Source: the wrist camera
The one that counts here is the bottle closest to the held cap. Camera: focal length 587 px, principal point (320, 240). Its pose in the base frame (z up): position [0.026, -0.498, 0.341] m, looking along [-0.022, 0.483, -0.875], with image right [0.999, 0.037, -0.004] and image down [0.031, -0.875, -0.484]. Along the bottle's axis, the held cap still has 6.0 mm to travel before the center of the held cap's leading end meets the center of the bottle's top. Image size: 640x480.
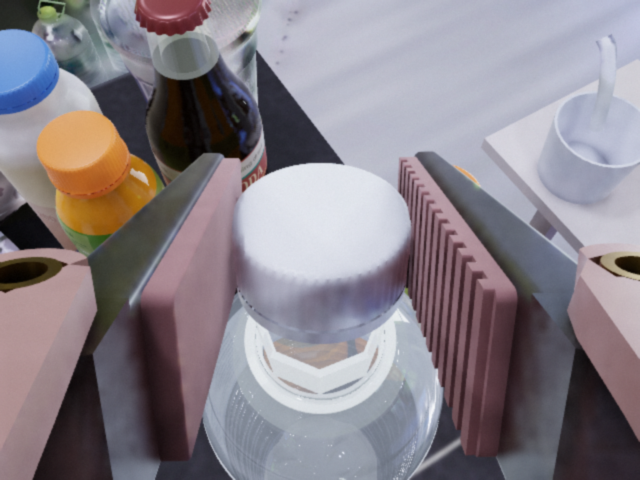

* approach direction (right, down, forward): [0.00, 0.48, 0.88]
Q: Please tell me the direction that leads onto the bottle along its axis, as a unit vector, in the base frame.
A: [0.00, 0.00, -1.00]
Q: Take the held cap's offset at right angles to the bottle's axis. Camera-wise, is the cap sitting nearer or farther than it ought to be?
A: farther
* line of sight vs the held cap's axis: 43.7°
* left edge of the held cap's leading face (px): (236, 276)
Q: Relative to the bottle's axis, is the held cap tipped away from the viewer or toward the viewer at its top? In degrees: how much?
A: 18.3° away
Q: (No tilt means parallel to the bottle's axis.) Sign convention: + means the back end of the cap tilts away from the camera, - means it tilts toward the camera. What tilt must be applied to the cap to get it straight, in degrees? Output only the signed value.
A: -18.3
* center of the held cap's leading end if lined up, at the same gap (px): (319, 297)
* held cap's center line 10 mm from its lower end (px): (321, 235)
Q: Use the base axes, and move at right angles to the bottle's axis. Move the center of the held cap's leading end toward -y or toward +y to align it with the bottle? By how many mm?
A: 4.2 mm -y
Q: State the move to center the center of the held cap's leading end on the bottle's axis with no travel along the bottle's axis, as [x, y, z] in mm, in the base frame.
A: [0.0, -4.2, 0.0]
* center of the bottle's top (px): (320, 310)
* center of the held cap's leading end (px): (320, 276)
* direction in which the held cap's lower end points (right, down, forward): [0.00, 0.73, 0.68]
